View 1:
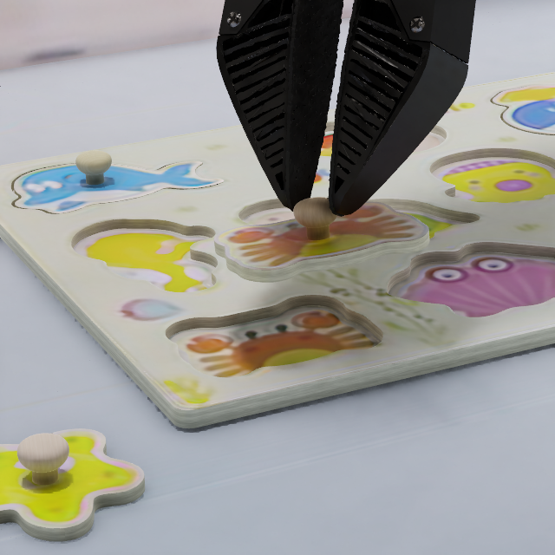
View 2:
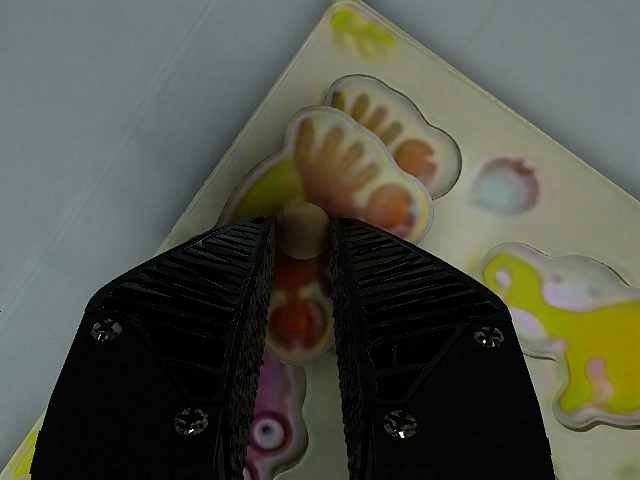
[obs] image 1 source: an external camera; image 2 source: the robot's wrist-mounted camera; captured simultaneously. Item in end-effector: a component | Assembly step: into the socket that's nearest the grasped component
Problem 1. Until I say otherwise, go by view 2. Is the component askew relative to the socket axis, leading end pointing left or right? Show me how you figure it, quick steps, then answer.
Leading end at [307, 236]
10 mm back along its center line: [308, 239]
If it were straight, that would be at [304, 239]
The difference has a component of 3.7 px right
At about 4.26 px/mm, that's 3.7 / 4.26 = 0.9 mm
Its back end leans asin(0.9 / 10) = 5° that way, so its leading end points left
=> left

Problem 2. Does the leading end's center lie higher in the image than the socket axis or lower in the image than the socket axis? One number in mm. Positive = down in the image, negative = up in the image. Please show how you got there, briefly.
Leading end at [307, 236], socket at [351, 191]
Gap along the axis ≈ 25.7 mm
Pushed straight in, it lands at [314, 231]
Its miss has a component of 40.2 px down in the image
Scale that way ≈ 3.52 px/mm
Offset = 40.2 / 3.52 = 11.4 mm
=> 11.4

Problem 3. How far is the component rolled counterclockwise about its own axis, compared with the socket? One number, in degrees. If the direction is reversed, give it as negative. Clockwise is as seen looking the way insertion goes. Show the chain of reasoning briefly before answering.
Across its leading end, its midline runs from [230, 326] to [385, 145]
Matched to the socket, that would run from [235, 330] to [381, 141]
So it's rolled about 3° clockwise
=> -3
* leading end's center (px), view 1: [319, 246]
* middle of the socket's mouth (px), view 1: [272, 333]
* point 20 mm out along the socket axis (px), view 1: [270, 271]
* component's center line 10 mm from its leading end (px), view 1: [316, 213]
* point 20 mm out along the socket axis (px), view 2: [350, 190]
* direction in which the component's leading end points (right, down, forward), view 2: [-0.03, -0.08, 1.00]
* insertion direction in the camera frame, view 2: [0.06, -0.07, 1.00]
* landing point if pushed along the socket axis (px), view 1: [321, 325]

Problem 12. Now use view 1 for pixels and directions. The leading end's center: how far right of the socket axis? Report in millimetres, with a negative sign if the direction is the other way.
14.7

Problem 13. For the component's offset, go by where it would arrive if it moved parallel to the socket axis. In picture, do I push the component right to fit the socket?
No

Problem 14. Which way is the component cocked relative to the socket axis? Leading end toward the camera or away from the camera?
toward

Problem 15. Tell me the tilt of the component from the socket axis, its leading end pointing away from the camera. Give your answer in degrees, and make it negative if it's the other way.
-3

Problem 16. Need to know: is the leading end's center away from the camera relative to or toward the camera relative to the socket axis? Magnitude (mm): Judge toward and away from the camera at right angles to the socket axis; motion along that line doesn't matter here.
away, 4.9 mm

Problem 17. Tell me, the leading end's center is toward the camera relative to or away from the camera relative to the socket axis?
away
